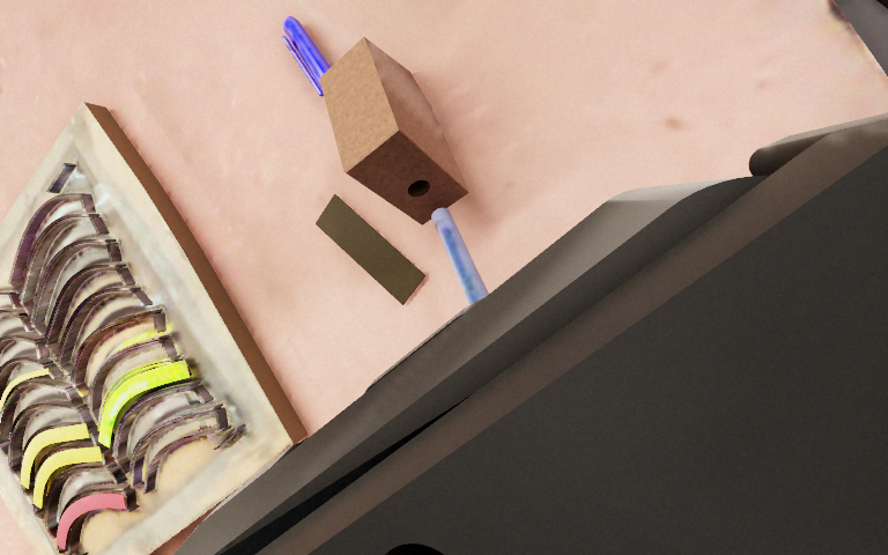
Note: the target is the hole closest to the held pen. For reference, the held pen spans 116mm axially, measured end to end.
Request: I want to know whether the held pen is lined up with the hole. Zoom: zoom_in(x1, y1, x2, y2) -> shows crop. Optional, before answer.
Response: zoom_in(370, 170, 500, 300)
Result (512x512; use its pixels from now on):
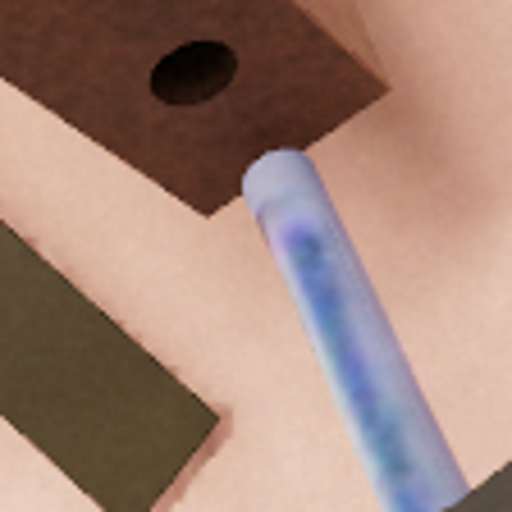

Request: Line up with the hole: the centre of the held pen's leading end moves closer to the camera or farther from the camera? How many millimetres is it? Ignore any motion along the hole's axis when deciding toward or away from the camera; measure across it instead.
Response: 12.7 mm closer

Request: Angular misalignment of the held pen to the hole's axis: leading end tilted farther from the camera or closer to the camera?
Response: farther

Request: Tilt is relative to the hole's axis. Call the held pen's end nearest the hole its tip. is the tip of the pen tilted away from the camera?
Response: yes

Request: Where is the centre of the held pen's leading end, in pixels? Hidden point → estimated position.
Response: (279, 181)

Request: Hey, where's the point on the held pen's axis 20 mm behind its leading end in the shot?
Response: (342, 314)

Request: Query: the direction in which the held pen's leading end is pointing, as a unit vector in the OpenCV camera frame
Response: [-0.29, -0.69, 0.66]

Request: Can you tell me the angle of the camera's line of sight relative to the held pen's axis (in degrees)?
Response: 41

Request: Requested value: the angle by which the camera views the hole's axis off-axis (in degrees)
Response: 48

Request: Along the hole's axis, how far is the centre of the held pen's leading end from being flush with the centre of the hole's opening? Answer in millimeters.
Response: 5.5 mm

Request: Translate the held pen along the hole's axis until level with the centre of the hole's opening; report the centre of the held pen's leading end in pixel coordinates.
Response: (263, 140)
